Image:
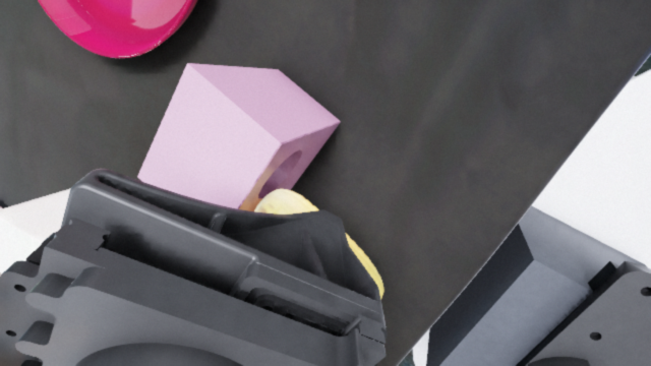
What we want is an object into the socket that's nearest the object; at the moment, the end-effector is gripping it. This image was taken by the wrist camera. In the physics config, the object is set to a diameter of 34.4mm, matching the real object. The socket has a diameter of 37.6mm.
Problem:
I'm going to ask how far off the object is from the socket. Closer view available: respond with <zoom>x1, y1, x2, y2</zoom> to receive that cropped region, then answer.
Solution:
<zoom>200, 110, 360, 270</zoom>
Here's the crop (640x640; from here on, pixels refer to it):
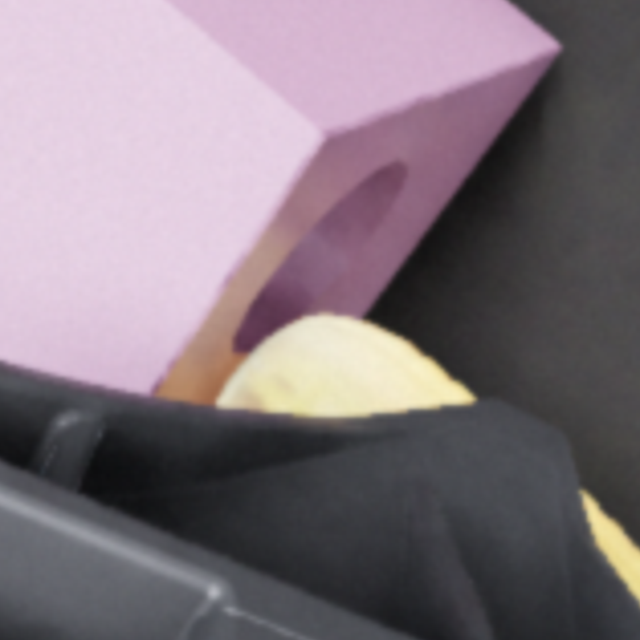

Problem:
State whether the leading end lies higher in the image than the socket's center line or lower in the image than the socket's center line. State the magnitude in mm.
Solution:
Lower, 18.8 mm

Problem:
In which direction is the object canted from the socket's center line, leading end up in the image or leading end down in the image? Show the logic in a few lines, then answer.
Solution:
Leading end at (244, 365)
10 mm back along its center line: (298, 410)
If it were straight, that would be at (297, 411)
The difference has a component of 2.0 px up in the image
At about 7.2 px/mm, that's 2.0 / 7.2 = 0.3 mm
Its rear end leans asin(0.3 / 10) = 2° that way, so its leading end points down in the image
So: Down

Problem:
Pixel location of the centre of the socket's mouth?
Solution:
(322, 258)

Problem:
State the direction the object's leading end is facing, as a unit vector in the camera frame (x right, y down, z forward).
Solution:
[-0.77, -0.63, 0.09]

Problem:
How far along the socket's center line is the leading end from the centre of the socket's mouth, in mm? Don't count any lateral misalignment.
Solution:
2.8 mm

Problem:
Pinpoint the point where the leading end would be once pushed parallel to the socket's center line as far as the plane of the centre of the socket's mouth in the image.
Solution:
(230, 352)
